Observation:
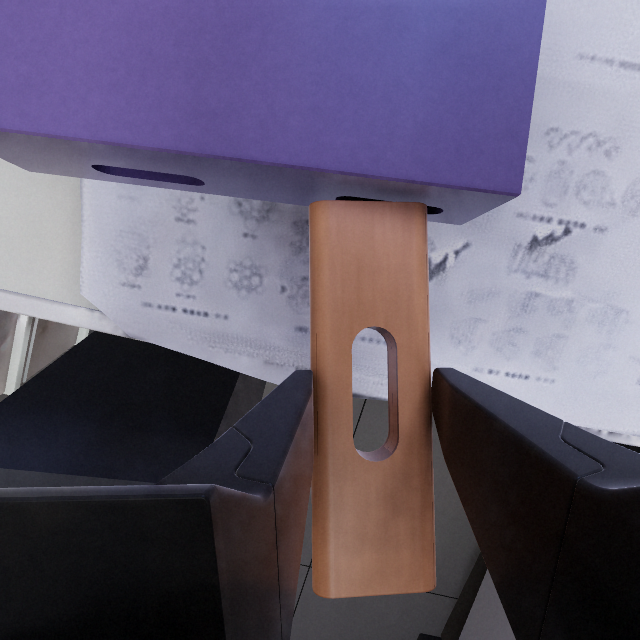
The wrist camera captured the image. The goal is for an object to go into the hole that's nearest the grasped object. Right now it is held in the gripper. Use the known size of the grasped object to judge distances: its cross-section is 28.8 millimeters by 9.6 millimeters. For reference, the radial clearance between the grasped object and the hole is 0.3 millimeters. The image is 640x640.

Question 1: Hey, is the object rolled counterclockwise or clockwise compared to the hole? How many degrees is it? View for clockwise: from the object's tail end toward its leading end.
clockwise, 4 deg
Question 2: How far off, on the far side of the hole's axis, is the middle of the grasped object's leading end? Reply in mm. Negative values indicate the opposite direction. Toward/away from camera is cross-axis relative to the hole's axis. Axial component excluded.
-13.9
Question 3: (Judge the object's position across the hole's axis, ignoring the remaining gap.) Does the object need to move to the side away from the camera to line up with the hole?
Yes
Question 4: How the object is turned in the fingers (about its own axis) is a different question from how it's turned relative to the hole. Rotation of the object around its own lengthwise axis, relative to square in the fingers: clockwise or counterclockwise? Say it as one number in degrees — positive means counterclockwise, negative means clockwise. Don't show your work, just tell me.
-5
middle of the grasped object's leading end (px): [367, 207]
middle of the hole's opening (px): [389, 205]
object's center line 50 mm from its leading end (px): [371, 414]
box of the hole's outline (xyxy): [335, 196, 442, 214]
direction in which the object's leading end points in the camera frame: [-0.01, -1.00, 0.06]
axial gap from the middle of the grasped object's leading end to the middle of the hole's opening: 4.0 mm
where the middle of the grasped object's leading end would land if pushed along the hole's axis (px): [369, 190]
